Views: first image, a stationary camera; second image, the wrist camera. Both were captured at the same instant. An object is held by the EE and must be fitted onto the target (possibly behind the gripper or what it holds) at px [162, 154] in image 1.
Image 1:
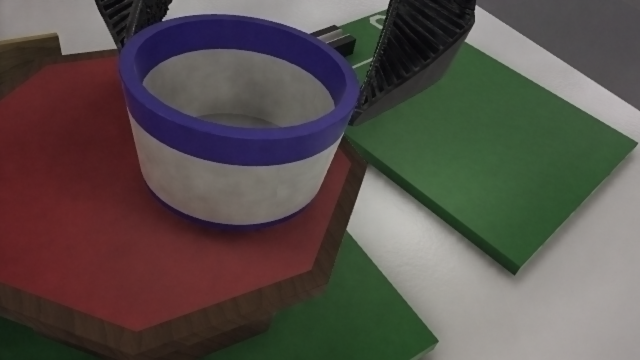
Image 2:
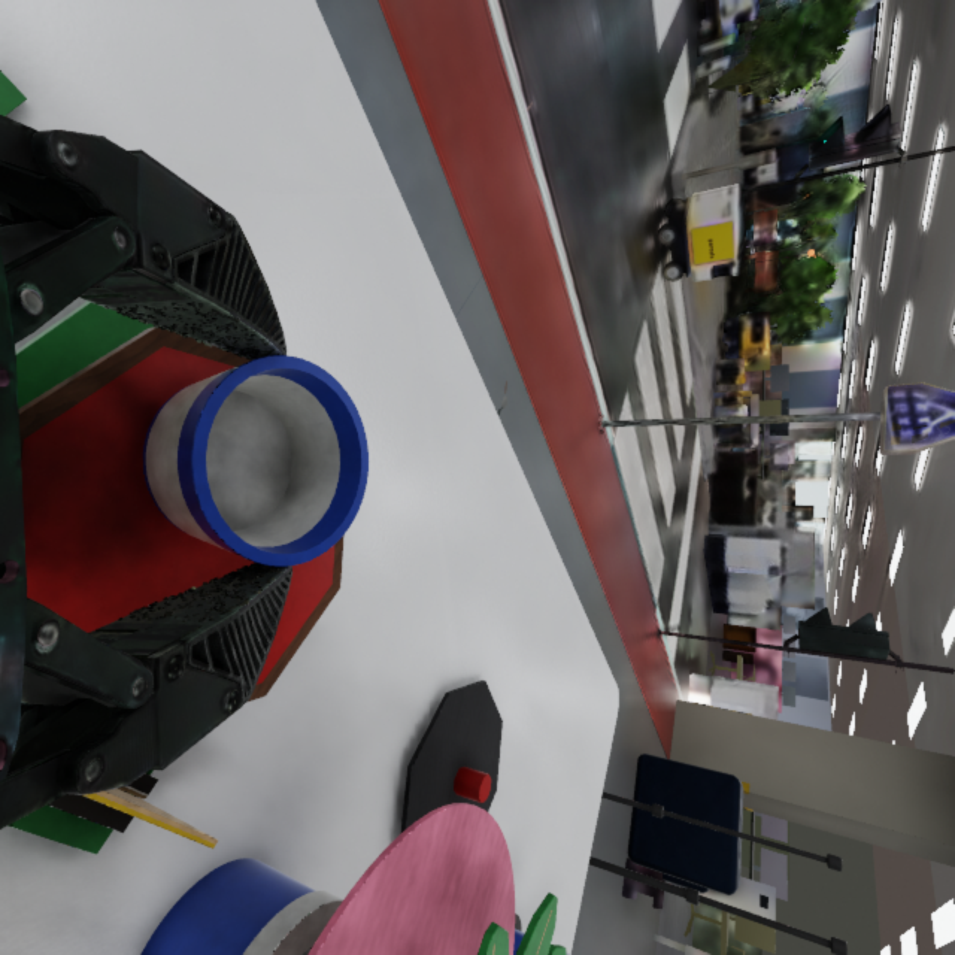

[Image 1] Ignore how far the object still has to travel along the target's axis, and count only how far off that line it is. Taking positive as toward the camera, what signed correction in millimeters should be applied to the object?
-10 mm
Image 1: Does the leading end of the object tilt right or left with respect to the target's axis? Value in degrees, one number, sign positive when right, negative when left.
-1.5
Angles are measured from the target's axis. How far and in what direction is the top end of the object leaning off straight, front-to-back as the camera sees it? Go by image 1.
4.0° away from the camera
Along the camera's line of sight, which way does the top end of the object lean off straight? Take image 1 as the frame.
Away from the camera
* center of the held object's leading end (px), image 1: (234, 166)
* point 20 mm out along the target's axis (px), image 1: (159, 108)
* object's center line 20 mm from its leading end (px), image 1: (239, 117)
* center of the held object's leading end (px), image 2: (227, 460)
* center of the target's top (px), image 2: (217, 530)
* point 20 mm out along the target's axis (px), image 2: (254, 534)
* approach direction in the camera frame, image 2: [-0.87, -0.02, 0.49]
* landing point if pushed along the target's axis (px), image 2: (220, 460)
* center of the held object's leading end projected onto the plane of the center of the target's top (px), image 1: (233, 175)
